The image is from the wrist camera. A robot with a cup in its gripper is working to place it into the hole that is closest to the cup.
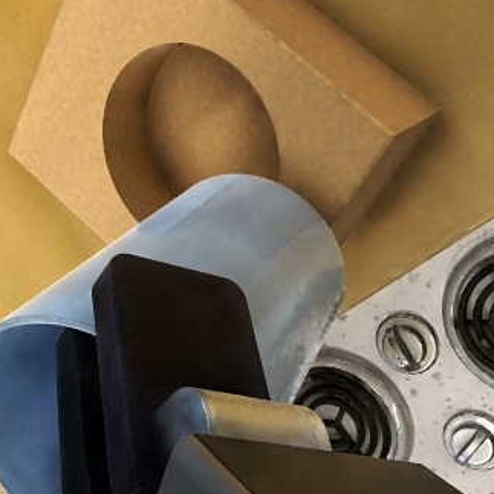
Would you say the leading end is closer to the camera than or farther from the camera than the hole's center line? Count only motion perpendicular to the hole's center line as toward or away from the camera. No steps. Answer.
Closer

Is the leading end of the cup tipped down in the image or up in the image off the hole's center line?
Up

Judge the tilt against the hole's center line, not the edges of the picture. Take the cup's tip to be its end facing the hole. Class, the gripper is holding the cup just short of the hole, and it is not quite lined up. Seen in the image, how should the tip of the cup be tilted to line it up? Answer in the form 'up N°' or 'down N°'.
down 9°

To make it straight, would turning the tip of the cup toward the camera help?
Yes

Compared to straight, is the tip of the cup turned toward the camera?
No
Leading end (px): (253, 263)
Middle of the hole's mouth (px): (186, 153)
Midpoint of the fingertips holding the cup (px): (139, 303)
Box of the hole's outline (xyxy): [102, 43, 279, 255]
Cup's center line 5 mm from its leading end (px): (243, 274)
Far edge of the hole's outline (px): (118, 193)
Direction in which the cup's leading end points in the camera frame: [0.40, -0.48, 0.78]
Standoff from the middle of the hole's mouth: 4 mm
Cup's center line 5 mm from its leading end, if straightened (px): (240, 271)
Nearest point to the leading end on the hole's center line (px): (175, 157)
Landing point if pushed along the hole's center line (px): (262, 257)
